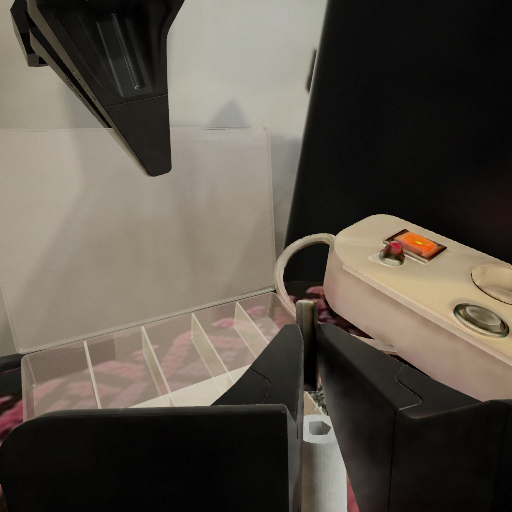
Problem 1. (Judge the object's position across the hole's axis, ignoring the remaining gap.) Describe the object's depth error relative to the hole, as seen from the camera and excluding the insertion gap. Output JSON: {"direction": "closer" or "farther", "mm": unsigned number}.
{"direction": "farther", "mm": 2}
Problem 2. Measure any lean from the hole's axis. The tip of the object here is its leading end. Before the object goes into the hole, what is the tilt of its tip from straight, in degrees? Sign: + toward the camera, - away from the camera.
+5°
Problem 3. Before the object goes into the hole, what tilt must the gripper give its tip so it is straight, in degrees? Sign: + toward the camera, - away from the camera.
-5°
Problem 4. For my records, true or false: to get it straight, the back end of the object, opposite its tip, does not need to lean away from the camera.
True
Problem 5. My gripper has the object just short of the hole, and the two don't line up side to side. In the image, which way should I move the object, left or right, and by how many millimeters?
Right, 2 mm
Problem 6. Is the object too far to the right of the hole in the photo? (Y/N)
N
